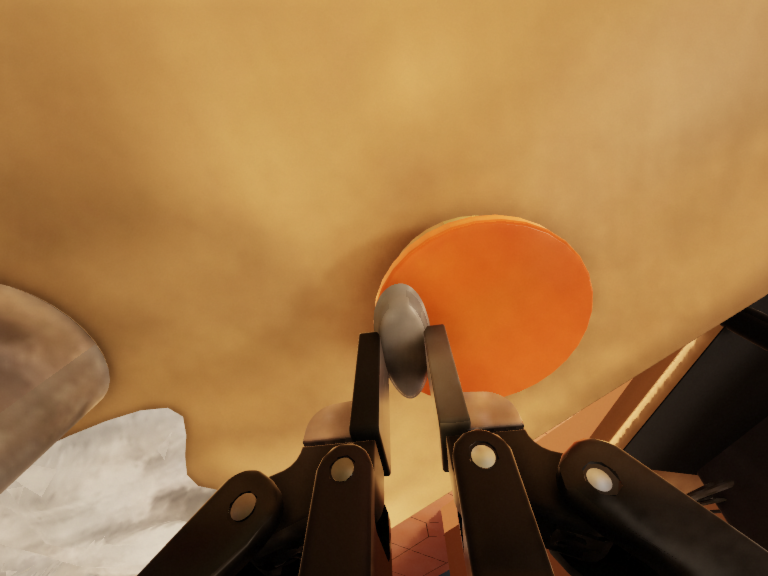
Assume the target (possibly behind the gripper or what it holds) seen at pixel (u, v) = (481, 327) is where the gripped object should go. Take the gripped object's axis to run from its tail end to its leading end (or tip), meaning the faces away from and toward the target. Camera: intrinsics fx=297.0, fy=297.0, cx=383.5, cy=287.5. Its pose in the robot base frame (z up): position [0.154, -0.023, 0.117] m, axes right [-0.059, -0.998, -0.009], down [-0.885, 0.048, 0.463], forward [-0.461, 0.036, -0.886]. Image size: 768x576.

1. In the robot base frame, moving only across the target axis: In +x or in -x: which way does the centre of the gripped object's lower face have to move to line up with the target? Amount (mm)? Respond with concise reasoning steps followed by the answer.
Move right ≈ 27.7 mm, along [0.25, -0.97, 0.00]
Move away from the camera ≈ 4.7 mm, along [-0.97, -0.25, 0.00]
x: 27.7 × 0.25 + 4.7 × -0.97 = 2.4 mm
Answer: +x, 2.4 mm

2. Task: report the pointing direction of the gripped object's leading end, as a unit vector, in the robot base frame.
[0.01, -0.01, -1.00]

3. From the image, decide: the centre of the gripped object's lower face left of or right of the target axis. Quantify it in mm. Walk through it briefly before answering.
Leading end at [405, 347], target at [481, 327]
Gap along the axis ≈ 6.9 mm
Pushed straight on, it lands at [404, 335]
Its miss has a component of 76.6 px left
Scale that way ≈ 2.77 px/mm
Offset = 76.6 / 2.77 = 27.7 mm
Answer: Left, 27.7 mm

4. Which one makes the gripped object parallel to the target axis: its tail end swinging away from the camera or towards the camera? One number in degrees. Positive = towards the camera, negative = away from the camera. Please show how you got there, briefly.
If it were straight, the gripped object would be seen about 39° from end-on
It's seen about 39° from end-on
Its tail end leans 39 - 39 = 0°
Answer: 0

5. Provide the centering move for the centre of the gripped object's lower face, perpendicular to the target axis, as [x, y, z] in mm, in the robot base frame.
[2.3, -28.0, 0.0]

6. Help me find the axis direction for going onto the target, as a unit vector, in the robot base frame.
[0.00, 0.00, -1.00]

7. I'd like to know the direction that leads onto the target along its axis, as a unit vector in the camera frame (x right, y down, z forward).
[0.01, -0.46, 0.89]

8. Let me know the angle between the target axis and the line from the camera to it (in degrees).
39°

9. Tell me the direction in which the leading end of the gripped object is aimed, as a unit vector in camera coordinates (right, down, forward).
[0.01, -0.47, 0.88]
